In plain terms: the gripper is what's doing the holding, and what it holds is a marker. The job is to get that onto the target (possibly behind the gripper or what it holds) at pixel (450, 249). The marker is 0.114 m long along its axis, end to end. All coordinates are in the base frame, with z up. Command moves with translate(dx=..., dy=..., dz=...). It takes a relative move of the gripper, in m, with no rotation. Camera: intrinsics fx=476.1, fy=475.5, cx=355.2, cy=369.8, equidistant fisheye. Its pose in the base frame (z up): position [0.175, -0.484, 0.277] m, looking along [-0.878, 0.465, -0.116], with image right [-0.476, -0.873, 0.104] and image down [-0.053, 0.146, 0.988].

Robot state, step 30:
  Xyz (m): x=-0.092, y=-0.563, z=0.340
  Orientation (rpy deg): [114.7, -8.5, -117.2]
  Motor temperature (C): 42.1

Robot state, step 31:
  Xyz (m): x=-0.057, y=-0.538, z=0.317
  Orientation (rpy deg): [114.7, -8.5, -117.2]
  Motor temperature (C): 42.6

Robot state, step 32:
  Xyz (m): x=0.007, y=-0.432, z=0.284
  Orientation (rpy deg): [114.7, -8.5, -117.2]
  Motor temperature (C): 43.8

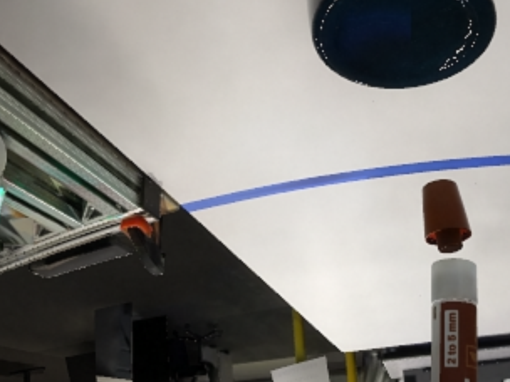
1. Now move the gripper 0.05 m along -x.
translate(dx=-0.050, dy=0.000, dz=0.000)
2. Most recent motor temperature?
43.8 C
